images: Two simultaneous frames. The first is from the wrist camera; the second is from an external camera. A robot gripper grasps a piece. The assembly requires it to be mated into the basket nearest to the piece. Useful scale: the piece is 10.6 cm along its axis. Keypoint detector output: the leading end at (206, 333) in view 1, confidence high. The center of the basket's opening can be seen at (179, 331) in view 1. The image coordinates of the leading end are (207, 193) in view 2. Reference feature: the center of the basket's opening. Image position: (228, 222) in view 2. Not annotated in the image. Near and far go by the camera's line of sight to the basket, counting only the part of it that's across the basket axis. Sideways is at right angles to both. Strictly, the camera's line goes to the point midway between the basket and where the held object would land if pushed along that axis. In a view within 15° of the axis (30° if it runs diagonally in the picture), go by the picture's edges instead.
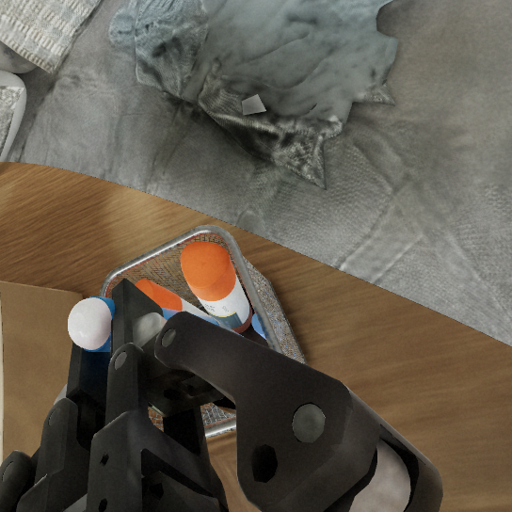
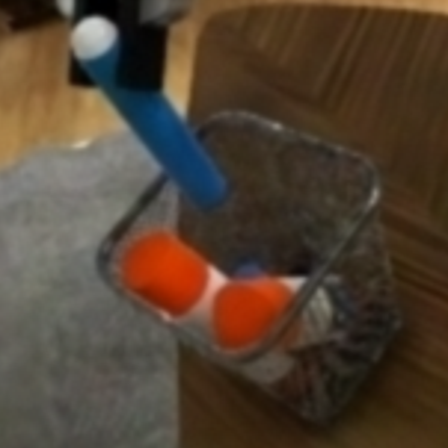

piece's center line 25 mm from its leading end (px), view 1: (184, 331)
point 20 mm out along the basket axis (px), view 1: (161, 330)
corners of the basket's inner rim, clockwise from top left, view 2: (217, 108), (383, 174), (243, 364), (89, 265)
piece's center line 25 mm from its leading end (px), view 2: (182, 158)
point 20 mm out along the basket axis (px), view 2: (209, 195)
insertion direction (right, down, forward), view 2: [0.47, 0.62, 0.64]
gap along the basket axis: 2.7 mm
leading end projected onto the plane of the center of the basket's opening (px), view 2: (210, 196)
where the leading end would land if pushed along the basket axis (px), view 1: (208, 333)
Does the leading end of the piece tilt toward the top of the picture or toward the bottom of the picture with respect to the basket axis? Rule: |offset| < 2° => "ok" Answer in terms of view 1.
ok
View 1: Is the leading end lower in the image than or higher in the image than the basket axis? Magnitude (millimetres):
0.1 mm lower
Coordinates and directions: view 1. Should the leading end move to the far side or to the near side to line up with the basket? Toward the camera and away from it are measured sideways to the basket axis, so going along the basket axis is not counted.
far side
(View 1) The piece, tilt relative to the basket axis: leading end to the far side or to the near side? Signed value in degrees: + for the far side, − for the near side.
0
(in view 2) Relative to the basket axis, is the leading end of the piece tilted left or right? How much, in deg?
1° right
